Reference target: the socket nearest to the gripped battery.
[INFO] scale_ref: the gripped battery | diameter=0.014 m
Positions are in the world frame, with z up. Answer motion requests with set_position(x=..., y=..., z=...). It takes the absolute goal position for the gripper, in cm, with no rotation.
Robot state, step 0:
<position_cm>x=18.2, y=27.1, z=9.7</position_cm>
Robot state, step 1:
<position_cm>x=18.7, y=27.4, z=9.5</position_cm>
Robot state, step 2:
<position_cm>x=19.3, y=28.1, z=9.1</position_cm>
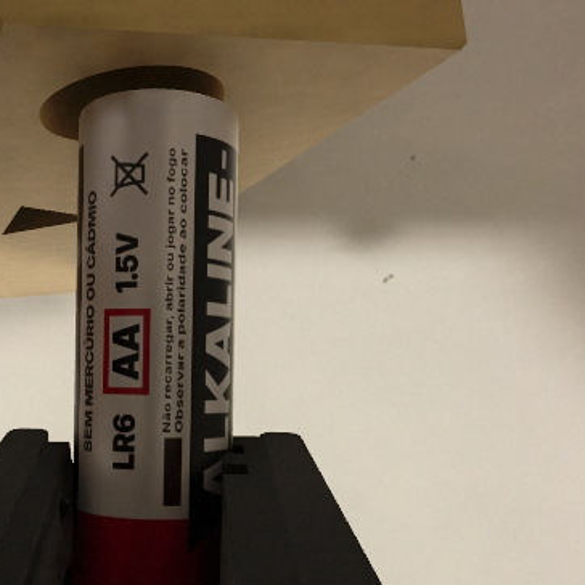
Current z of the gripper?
9.1
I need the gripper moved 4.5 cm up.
set_position(x=19.3, y=28.1, z=13.6)
